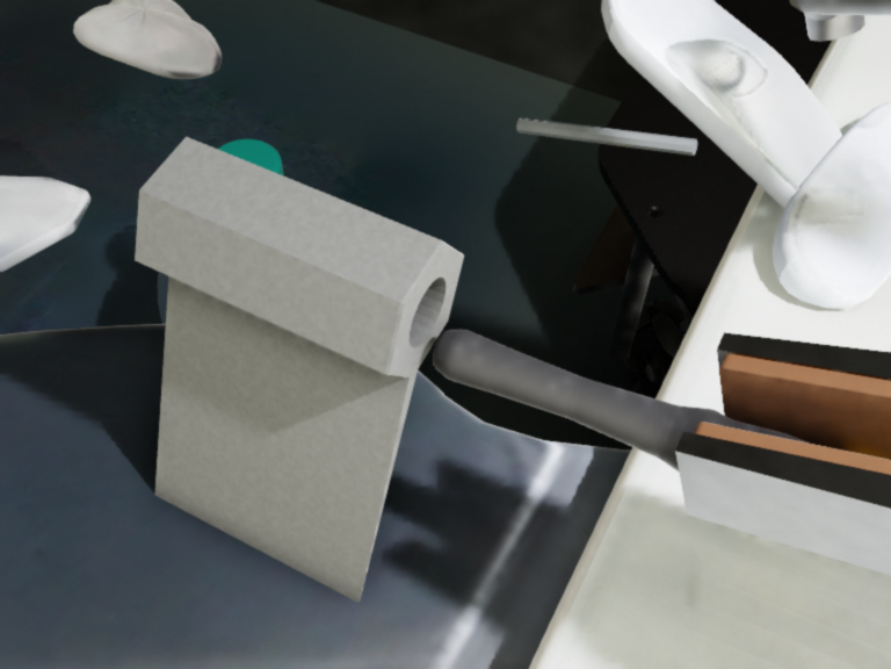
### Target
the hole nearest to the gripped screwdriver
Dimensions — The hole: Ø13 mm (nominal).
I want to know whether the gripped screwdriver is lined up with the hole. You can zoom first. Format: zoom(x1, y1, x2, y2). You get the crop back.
zoom(390, 190, 680, 480)
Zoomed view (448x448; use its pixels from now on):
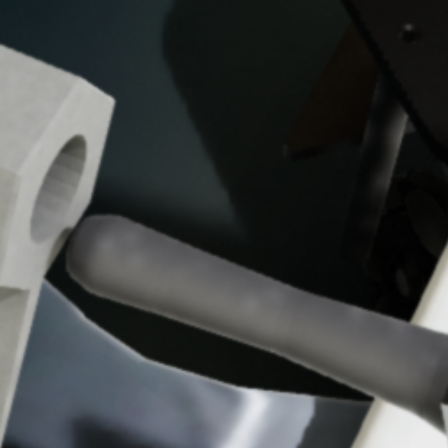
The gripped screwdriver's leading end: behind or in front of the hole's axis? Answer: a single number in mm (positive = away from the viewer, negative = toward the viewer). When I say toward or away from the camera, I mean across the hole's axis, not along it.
7.5
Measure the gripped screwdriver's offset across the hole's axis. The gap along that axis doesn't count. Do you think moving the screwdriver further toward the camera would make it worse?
No
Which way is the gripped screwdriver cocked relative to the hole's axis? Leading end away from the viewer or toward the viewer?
away
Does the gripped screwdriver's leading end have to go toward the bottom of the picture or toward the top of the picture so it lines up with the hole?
up
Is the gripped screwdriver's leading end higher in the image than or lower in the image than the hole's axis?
lower
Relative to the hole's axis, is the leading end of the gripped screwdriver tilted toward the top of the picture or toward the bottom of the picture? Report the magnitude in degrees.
3° down
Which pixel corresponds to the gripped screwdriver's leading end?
(72, 242)
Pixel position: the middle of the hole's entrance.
(58, 189)
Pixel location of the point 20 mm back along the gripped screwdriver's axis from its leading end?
(233, 301)
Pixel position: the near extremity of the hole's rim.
(42, 181)
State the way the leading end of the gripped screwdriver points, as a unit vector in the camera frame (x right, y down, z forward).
[-0.89, -0.32, 0.32]
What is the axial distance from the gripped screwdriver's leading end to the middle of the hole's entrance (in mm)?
1.7
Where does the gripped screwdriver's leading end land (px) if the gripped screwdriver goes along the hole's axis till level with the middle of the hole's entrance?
(59, 236)
